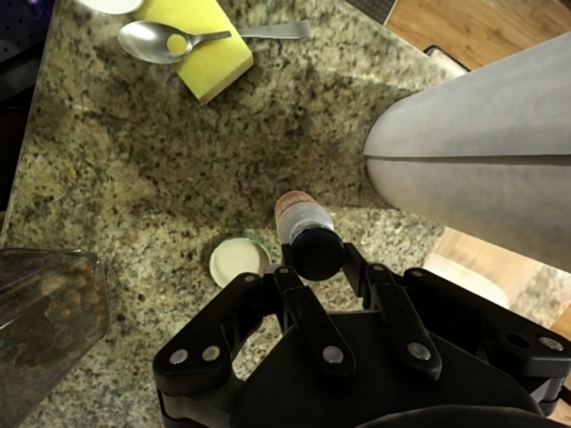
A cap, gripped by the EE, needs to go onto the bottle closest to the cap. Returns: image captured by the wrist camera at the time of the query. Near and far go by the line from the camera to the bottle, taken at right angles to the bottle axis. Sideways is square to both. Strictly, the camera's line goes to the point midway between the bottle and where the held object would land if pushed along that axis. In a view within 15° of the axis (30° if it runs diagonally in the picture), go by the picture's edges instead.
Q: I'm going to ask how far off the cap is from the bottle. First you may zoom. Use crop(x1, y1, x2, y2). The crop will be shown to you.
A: crop(260, 200, 360, 300)
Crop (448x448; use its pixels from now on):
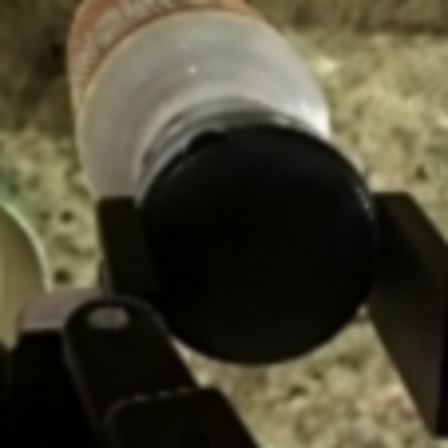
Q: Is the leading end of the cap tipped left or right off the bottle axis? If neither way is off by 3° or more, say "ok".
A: ok
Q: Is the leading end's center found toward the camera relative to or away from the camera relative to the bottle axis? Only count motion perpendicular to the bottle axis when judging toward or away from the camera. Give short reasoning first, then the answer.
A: Leading end at (244, 222), bottle at (227, 184)
Gap along the axis ≈ 5.5 mm
Pushed straight on, it lands at (238, 210)
Its miss has a component of 28.3 px away from the camera
Scale that way ≈ 5.29 px/mm
Offset = 28.3 / 5.29 = 5.3 mm
So: Away
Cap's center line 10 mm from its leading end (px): (254, 243)
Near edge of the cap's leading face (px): (193, 119)
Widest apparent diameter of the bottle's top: 182 px
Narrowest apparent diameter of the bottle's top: 168 px
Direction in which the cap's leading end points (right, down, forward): [-0.03, -0.18, 0.98]
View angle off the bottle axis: 23°
